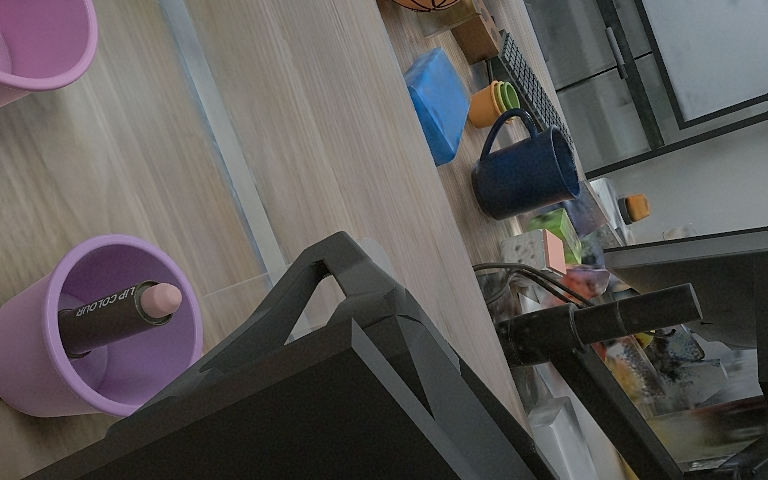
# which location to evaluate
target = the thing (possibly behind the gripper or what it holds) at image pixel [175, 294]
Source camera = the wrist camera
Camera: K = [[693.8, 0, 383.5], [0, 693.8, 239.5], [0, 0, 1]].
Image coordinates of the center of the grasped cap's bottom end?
[219, 323]
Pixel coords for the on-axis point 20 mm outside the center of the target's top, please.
[220, 278]
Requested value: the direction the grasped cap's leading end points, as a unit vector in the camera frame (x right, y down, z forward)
[-0.84, 0.30, 0.45]
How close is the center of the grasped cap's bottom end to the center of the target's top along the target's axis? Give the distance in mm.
12.5 mm
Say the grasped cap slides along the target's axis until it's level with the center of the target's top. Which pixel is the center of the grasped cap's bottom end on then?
[191, 332]
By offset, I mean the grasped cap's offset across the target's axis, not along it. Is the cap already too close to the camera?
No
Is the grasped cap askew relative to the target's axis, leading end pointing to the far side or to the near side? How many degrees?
Near side, 2°
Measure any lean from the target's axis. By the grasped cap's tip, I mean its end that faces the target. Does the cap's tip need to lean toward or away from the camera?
It needs to lean away from the camera.
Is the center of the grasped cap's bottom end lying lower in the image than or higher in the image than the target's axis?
Lower
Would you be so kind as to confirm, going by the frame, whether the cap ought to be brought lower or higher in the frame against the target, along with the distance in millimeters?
Higher, 13.0 mm
